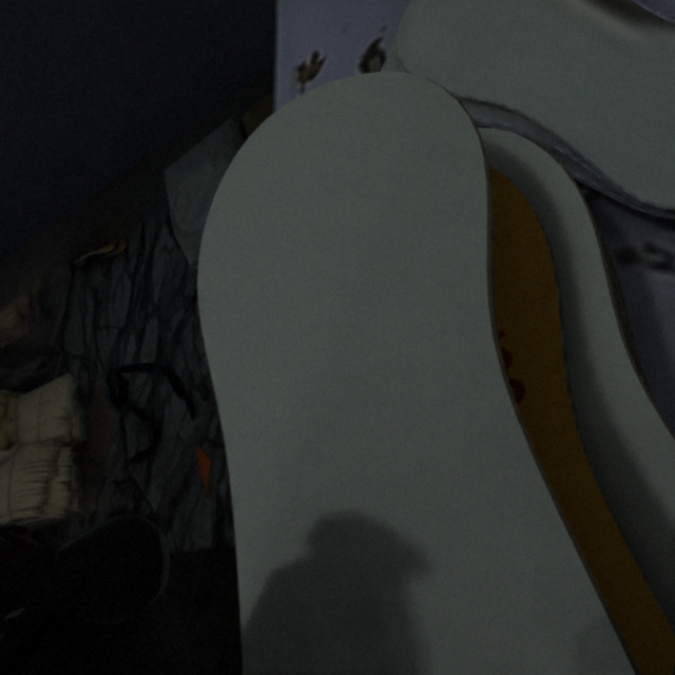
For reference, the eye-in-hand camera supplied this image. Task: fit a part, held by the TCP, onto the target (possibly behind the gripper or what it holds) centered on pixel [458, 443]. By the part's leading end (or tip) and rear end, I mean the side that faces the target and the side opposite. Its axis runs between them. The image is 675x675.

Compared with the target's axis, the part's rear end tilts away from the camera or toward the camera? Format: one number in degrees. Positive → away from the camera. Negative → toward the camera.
-1

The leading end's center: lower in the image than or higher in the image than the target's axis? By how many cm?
0.30 cm higher

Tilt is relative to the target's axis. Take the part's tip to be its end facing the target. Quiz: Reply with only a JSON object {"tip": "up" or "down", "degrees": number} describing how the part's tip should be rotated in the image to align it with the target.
{"tip": "up", "degrees": 14}

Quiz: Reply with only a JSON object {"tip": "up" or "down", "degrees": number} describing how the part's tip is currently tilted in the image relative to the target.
{"tip": "down", "degrees": 14}

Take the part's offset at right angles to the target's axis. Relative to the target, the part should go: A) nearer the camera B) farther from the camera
A

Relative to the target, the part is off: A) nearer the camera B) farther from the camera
B
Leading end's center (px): (350, 375)
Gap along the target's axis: 5.19 cm
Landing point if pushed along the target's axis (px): (448, 426)
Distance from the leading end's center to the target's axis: 0.55 cm
